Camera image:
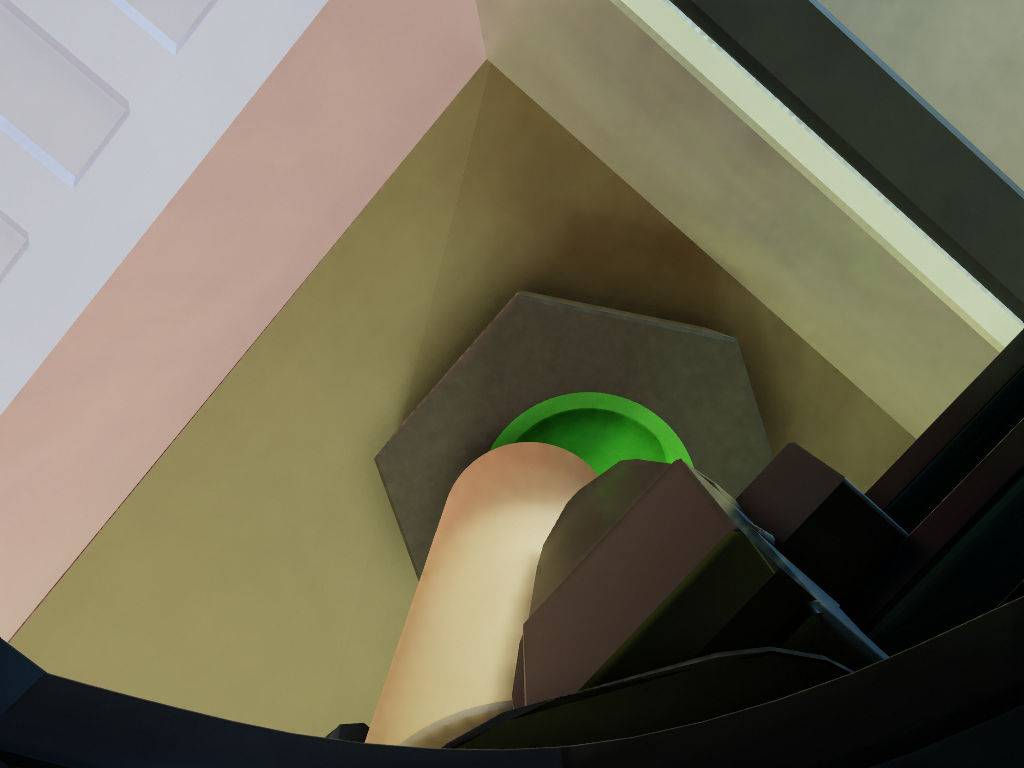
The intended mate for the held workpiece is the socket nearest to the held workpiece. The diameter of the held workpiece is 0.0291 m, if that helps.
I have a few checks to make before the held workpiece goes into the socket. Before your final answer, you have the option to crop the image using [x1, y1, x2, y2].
[260, 240, 780, 760]
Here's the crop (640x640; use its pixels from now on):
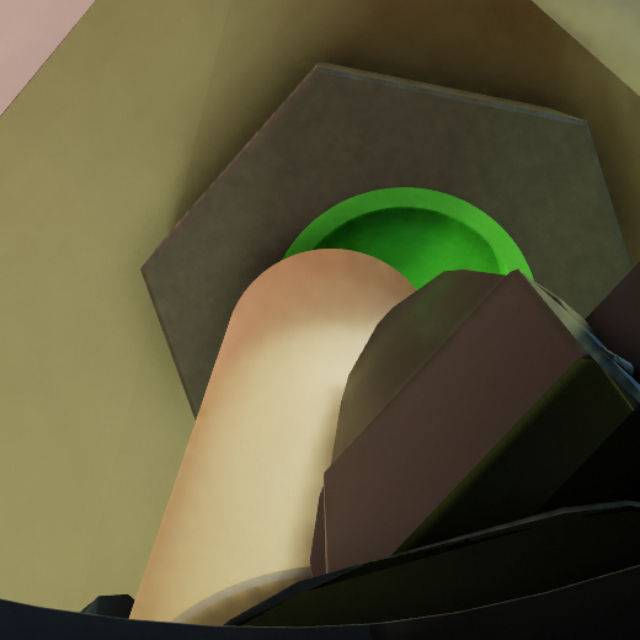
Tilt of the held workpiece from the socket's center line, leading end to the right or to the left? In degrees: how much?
0.1° left
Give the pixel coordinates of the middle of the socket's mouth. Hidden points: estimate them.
(403, 322)
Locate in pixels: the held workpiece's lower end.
(331, 353)
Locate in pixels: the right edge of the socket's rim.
(519, 307)
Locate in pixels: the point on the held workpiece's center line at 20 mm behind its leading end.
(332, 401)
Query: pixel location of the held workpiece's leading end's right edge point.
(437, 339)
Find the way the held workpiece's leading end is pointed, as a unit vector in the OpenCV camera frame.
[0.01, -0.13, 0.99]
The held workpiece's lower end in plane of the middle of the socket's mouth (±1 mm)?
no
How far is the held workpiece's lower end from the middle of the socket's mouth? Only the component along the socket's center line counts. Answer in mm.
13.5 mm
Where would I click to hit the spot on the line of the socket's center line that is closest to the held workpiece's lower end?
(409, 348)
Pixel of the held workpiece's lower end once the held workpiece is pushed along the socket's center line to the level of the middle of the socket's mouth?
(330, 326)
